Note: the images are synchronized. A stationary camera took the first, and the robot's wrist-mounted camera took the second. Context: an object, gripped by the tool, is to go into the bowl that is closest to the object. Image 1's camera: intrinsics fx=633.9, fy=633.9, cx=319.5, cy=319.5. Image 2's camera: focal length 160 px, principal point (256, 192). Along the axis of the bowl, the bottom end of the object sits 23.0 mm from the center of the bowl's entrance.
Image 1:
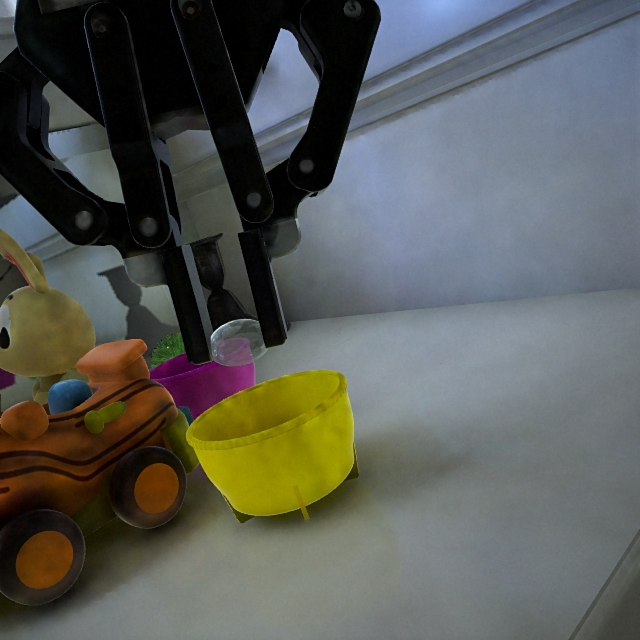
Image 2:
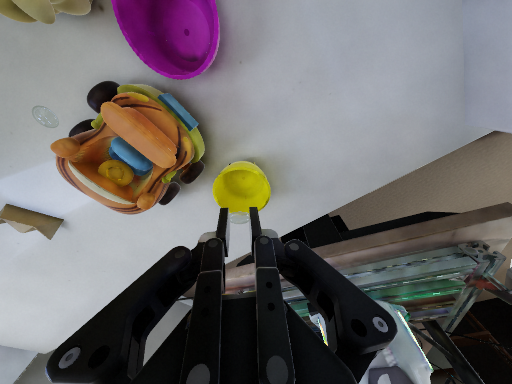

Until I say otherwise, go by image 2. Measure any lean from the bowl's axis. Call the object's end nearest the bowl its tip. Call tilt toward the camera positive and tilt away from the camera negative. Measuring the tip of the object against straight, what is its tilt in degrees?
+25°
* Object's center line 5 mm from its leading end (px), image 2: (239, 220)
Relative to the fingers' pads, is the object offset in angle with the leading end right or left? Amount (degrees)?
Can't tell exactly from this view: probably between 25 degrees left and 4 degrees right. A closer look or another angle would help.
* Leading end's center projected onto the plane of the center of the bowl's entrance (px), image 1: (264, 410)
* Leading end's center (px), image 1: (241, 347)
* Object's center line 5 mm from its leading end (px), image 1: (237, 336)
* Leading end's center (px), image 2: (239, 215)
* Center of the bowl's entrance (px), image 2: (241, 194)
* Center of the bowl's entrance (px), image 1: (265, 403)
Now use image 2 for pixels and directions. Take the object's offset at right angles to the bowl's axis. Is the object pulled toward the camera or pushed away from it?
pushed
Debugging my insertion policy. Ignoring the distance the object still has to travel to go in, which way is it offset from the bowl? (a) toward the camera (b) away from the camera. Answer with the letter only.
b
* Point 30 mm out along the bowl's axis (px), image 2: (239, 214)
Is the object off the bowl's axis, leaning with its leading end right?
No
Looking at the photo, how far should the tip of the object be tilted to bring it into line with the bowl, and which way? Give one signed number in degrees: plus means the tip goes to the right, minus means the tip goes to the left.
8°
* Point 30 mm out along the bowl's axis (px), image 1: (236, 323)
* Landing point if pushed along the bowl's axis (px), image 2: (241, 200)
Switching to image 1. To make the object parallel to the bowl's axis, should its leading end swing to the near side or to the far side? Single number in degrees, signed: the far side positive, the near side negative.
-26
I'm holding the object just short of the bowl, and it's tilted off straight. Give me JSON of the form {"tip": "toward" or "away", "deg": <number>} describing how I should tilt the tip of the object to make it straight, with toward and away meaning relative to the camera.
{"tip": "toward", "deg": 26}
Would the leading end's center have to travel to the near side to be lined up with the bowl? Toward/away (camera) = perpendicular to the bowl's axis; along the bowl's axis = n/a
No
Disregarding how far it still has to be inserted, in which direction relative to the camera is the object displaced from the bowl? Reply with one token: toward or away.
toward
